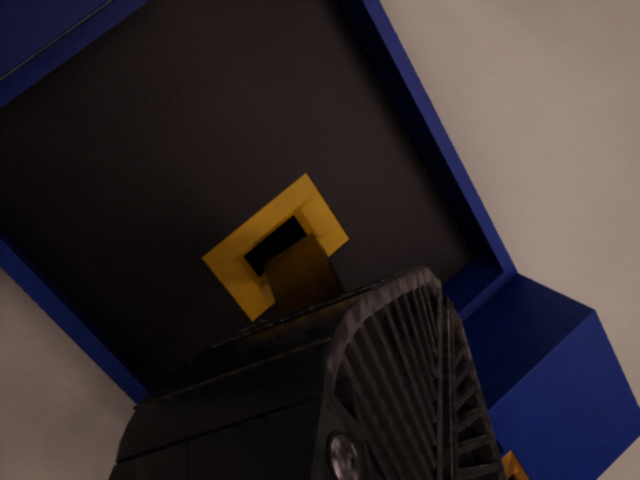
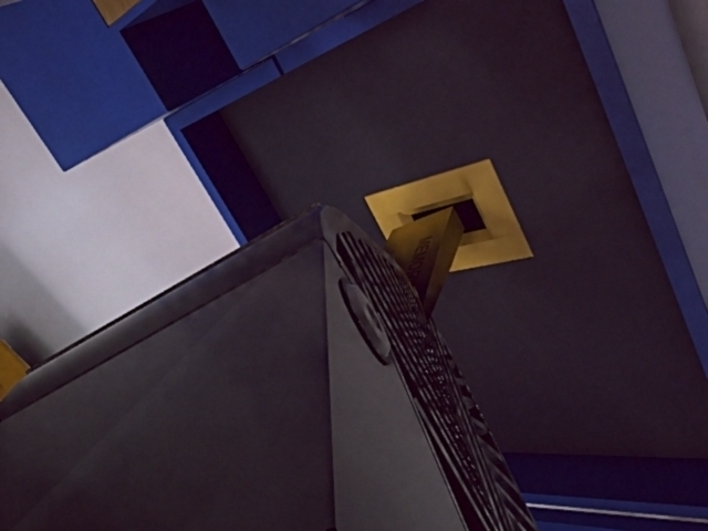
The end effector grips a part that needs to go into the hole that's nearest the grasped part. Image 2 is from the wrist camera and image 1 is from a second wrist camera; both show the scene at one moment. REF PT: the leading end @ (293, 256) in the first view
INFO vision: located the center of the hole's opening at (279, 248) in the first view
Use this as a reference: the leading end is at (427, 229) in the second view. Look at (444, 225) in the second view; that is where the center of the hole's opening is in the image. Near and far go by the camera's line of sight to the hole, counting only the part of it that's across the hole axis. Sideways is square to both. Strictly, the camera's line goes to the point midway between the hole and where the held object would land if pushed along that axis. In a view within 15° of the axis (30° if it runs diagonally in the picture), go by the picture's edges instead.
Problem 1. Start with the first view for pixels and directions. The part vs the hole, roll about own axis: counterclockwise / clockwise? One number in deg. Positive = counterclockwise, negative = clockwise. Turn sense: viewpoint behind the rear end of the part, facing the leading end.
1
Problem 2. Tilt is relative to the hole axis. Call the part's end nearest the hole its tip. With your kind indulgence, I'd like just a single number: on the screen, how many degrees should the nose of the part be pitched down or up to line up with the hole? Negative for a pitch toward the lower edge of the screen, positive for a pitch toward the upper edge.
-7°
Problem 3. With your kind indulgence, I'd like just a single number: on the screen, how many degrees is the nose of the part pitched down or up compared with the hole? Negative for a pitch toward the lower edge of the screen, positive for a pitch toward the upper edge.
+7°
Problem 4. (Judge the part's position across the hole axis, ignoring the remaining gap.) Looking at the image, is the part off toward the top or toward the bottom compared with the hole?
It's off toward the bottom of the image.
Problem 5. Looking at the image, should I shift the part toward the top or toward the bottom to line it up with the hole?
Shift it toward the top of the image.
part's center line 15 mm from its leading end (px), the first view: (309, 294)
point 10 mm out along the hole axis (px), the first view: (300, 264)
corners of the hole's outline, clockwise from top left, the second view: (400, 215), (471, 196), (490, 237), (419, 252)
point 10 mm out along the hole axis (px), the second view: (418, 256)
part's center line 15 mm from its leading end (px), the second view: (408, 274)
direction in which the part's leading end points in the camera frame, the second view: [0.28, -0.49, 0.82]
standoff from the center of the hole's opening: 3.4 mm
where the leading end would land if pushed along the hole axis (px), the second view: (436, 219)
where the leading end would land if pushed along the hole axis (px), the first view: (286, 251)
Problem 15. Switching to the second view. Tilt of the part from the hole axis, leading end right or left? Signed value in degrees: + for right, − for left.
-9
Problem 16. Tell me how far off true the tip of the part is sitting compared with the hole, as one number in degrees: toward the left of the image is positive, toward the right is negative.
9°
